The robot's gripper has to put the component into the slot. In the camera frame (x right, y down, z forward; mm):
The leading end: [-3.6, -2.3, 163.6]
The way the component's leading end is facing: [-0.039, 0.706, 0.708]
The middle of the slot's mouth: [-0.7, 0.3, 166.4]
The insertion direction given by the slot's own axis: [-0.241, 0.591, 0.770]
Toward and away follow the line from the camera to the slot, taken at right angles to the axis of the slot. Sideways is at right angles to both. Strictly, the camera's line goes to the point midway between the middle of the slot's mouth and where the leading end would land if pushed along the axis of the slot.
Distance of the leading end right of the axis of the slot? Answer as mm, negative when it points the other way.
-3.7
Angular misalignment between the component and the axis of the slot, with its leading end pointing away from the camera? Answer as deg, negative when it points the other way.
-4.0
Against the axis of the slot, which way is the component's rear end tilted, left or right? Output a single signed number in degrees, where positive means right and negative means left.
-13.2
